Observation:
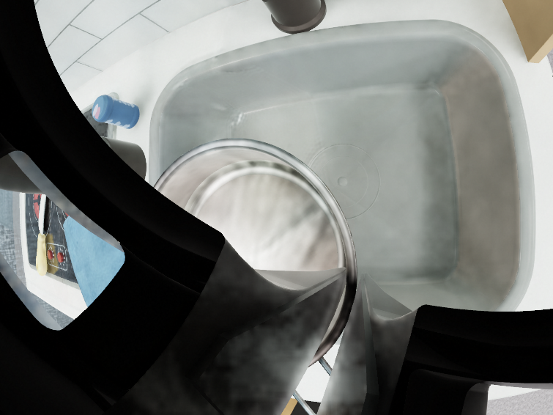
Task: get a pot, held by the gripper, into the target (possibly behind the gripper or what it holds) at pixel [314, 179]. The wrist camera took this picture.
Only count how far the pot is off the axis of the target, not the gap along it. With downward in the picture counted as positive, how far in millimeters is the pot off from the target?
+34.0 mm
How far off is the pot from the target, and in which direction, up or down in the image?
34.0 mm down
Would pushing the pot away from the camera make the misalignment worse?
Yes
